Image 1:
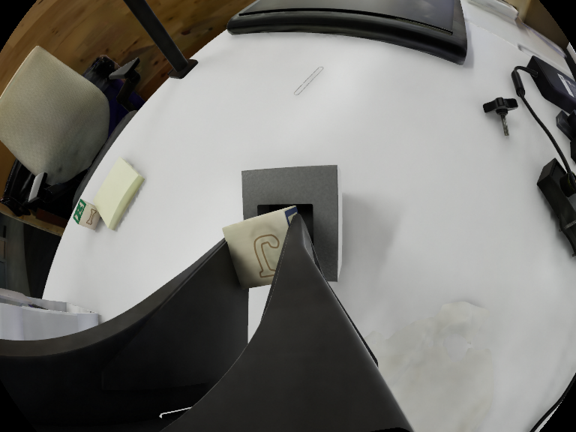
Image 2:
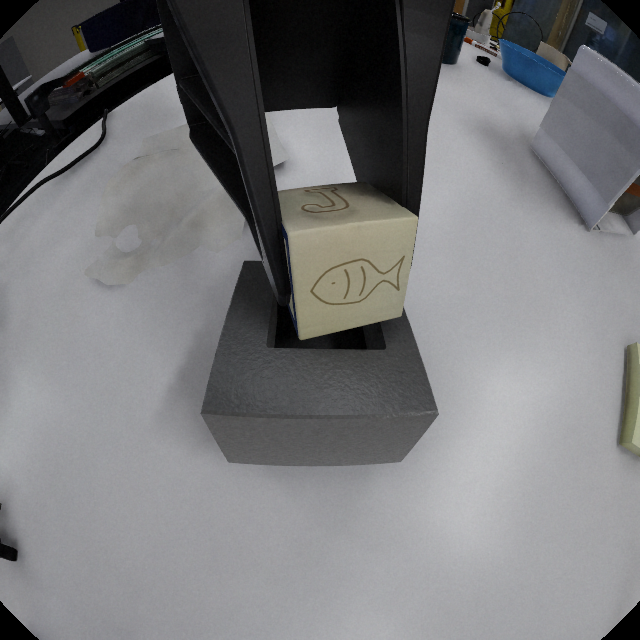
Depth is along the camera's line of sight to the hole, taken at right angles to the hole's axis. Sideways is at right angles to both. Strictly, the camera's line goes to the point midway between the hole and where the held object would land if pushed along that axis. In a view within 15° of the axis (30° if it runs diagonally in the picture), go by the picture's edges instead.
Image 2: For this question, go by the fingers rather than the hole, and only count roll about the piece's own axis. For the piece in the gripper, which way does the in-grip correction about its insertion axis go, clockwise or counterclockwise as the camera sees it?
clockwise

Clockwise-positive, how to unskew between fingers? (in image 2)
+2°

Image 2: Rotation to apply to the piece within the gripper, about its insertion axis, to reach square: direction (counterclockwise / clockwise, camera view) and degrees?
clockwise, 2°

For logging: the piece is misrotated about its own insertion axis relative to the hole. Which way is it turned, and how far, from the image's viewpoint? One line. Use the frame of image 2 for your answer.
counterclockwise 15 degrees

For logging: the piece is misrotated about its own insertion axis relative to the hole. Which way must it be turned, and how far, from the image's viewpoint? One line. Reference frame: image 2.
clockwise 15 degrees

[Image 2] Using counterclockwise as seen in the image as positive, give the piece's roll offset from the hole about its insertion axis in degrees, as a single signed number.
15

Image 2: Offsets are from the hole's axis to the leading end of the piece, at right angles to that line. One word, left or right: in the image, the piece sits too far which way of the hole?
right

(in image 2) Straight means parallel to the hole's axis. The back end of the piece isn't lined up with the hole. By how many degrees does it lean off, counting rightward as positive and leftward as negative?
-5°

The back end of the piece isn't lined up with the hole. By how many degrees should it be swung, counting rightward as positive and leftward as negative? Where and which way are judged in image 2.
+5°

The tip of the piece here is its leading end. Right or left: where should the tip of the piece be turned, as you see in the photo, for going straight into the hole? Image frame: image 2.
left

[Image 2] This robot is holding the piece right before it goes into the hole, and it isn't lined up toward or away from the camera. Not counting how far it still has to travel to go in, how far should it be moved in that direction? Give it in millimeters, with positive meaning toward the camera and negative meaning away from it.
+2.8 mm
